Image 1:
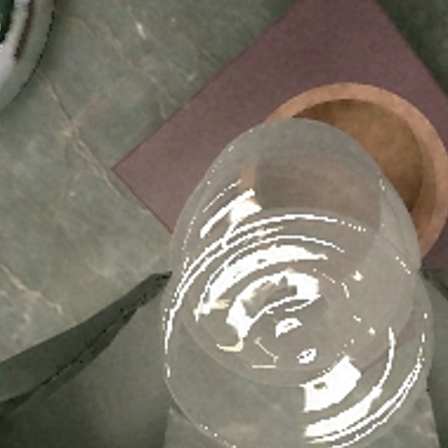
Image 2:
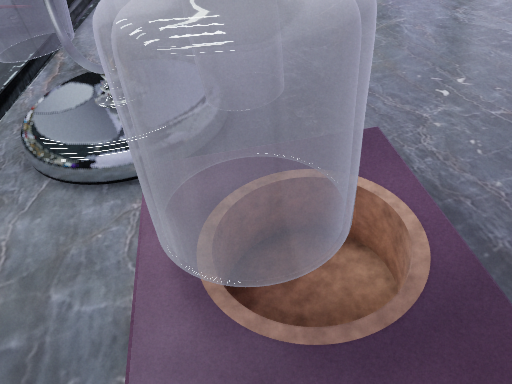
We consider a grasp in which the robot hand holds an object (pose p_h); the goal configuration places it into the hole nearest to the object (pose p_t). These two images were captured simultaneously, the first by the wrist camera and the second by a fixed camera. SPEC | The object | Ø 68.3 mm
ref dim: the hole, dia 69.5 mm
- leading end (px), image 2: (253, 208)
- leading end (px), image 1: (294, 212)
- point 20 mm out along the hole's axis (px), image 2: (308, 196)
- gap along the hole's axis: 10.7 mm
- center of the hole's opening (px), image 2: (308, 238)
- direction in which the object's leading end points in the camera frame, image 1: [-0.02, -0.31, 0.95]

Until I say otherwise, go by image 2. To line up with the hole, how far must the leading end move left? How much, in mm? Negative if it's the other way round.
-18.7

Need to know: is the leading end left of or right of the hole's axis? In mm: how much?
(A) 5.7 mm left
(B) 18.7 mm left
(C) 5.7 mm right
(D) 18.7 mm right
B
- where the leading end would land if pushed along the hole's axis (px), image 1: (294, 205)
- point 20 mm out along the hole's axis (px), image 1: (348, 206)
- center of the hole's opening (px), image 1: (345, 193)
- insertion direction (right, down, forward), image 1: [0.00, -0.33, 0.94]

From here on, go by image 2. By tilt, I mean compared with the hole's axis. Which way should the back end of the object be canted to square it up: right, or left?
It should be canted left.
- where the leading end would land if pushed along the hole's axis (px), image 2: (256, 230)
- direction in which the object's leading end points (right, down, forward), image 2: [0.07, 0.77, 0.64]

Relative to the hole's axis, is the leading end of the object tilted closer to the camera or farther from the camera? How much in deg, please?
closer, 1°
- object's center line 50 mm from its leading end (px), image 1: (295, 253)

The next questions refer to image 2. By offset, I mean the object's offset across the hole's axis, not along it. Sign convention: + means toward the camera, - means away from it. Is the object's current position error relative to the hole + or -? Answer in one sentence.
The error is -.

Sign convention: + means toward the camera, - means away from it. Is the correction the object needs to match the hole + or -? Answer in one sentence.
The correction is +.

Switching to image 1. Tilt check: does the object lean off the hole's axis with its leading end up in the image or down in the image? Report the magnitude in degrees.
down, 1°

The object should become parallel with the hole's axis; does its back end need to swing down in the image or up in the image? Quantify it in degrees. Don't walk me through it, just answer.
down, 1°
